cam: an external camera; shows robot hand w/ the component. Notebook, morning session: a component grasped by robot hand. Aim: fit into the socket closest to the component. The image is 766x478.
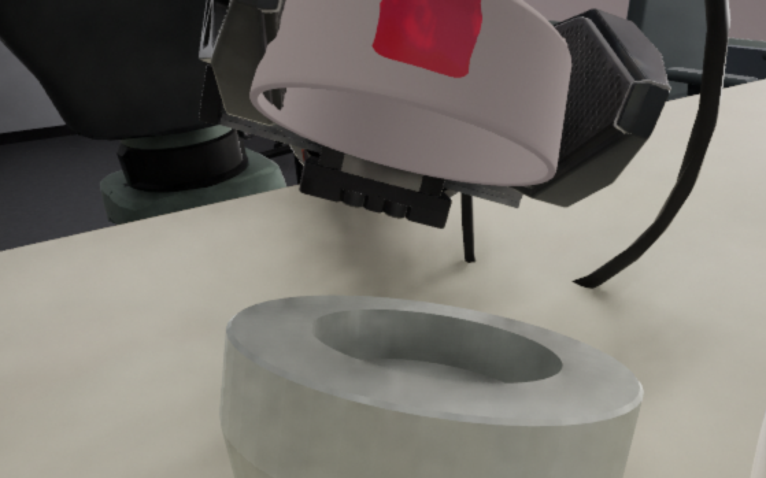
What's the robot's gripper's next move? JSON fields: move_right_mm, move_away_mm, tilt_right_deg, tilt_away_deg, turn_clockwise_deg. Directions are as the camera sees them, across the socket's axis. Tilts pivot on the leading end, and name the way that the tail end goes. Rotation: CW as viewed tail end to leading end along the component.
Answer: {"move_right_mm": 9.0, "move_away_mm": 12.4, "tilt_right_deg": -4, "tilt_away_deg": -8, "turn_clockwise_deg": 0}
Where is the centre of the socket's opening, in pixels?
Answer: (436, 339)
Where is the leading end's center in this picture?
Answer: (404, 145)
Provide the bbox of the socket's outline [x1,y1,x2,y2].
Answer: [310, 309, 562, 383]
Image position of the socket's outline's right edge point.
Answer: (559, 358)
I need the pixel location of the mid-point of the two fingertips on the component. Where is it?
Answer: (443, 31)
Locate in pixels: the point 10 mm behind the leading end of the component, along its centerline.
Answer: (421, 69)
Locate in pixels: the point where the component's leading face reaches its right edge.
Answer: (551, 180)
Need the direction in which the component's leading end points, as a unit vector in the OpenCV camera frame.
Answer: [-0.22, 0.97, 0.09]
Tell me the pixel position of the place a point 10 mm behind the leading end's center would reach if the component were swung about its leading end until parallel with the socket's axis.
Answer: (415, 65)
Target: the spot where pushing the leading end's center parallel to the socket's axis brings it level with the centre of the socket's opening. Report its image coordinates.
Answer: (376, 351)
